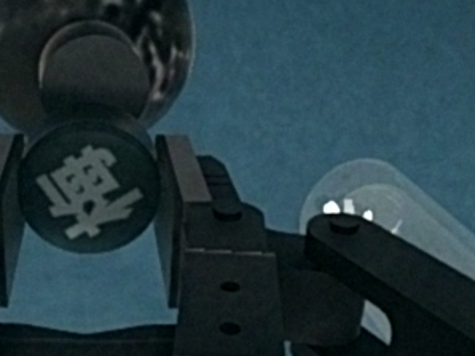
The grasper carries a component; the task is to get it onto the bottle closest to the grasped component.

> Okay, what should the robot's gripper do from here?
Tilt the component's rear end 4.8 degrees right, pivoting on its leading end. Move the component 4.8 mm right and 15.8 mm closer to the camera. Then guide it straight on.

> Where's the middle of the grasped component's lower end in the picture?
(89, 165)

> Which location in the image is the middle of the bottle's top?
(94, 89)

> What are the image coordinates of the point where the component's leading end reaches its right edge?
(155, 152)

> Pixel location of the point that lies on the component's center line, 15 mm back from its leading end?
(88, 194)

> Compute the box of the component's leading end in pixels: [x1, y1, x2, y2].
[22, 101, 156, 224]

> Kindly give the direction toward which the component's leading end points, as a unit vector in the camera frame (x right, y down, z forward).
[0.00, -0.25, 0.97]

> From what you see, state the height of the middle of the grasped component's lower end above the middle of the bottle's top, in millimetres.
3.3 mm

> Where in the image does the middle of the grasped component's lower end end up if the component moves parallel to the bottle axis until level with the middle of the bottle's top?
(88, 159)

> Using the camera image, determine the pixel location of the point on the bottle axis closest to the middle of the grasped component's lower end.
(95, 93)

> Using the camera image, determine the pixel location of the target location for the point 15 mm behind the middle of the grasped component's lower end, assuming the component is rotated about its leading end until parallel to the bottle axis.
(94, 192)
